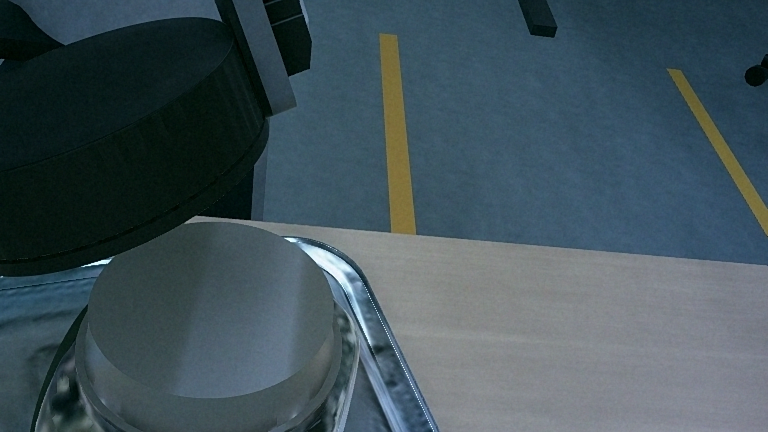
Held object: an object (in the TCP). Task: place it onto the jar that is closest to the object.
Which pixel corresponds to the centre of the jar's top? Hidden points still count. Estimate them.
(214, 300)

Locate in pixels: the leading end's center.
(116, 175)

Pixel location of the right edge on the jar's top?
(333, 293)

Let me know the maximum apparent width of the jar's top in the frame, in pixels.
248

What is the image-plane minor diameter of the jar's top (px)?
177

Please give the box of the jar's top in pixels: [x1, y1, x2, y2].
[86, 221, 334, 399]

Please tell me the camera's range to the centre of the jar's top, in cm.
18.9 cm

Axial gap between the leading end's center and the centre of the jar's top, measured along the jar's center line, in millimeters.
34.7 mm

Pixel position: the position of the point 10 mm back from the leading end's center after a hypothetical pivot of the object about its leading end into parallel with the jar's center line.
(113, 133)

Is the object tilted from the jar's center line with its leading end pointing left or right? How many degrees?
20.9 degrees right

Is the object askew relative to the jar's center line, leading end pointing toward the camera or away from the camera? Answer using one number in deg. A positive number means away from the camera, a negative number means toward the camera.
-12.0

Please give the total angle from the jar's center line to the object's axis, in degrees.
24.0
